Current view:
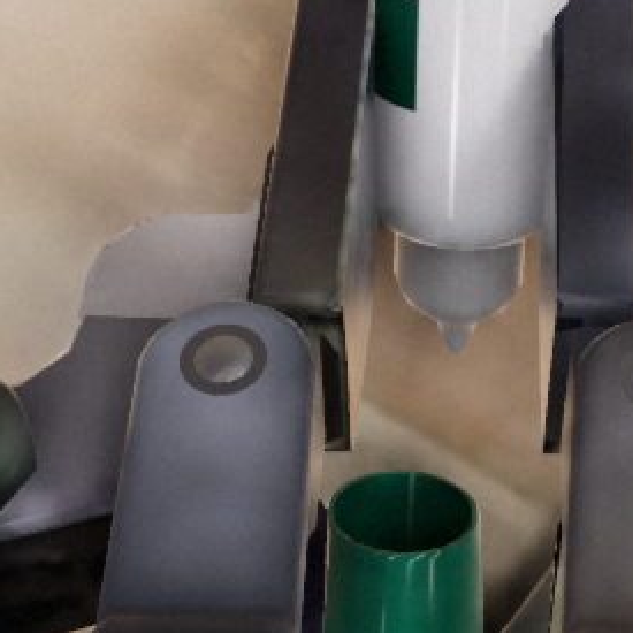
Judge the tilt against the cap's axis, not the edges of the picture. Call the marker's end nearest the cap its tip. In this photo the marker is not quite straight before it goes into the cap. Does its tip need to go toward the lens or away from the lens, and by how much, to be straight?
Toward the lens, 5.0°
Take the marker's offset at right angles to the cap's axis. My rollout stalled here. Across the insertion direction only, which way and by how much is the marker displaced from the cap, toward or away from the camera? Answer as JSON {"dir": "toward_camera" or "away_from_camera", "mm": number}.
{"dir": "toward_camera", "mm": 3.0}
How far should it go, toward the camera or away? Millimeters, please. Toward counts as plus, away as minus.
-3.0 mm
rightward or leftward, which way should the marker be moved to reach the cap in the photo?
leftward
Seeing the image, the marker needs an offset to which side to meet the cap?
The left
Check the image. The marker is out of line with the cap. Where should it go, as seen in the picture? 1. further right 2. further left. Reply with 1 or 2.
2
